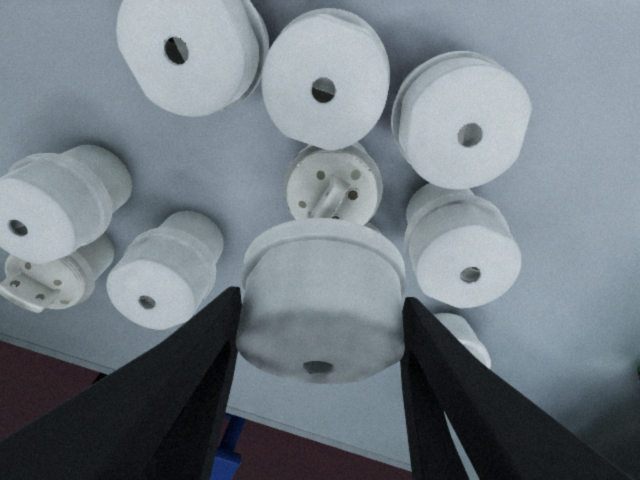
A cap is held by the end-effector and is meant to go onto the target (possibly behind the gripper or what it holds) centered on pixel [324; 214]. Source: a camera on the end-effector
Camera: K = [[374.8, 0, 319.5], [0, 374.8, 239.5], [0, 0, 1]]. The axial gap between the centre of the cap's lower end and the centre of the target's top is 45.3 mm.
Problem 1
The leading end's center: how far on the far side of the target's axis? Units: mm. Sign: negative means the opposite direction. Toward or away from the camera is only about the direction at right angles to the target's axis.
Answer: -2
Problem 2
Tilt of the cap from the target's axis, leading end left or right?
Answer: Left
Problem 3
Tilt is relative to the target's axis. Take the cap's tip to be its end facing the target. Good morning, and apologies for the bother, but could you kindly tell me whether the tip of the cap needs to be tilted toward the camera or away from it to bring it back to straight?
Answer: Away
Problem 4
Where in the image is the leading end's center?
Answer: [323, 272]
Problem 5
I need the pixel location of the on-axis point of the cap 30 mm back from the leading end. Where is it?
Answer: [318, 363]
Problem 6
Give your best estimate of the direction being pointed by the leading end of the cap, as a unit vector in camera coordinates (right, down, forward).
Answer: [0.05, -0.75, 0.66]
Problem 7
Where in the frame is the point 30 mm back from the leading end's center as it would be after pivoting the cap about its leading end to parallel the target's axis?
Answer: [315, 342]
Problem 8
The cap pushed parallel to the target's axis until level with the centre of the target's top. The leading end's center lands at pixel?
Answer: [330, 210]
